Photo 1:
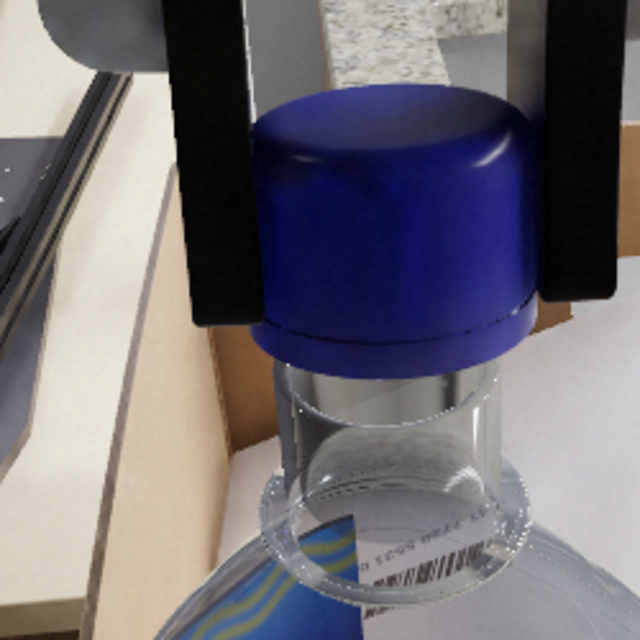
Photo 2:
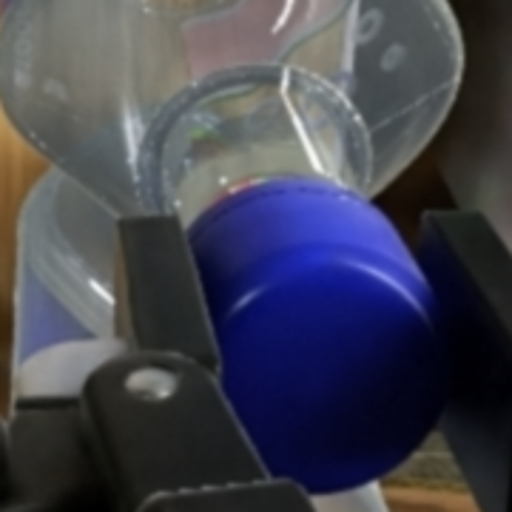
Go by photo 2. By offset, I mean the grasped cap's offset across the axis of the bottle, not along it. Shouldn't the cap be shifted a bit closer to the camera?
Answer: Yes

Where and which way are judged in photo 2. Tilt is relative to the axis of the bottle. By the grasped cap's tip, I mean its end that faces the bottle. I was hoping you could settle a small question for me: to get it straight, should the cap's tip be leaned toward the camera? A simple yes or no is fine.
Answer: Yes

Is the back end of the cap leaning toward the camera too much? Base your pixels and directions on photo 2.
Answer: Yes

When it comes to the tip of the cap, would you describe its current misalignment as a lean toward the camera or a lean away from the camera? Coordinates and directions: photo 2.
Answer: Away

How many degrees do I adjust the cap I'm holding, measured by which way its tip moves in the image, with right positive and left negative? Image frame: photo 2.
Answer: 4°
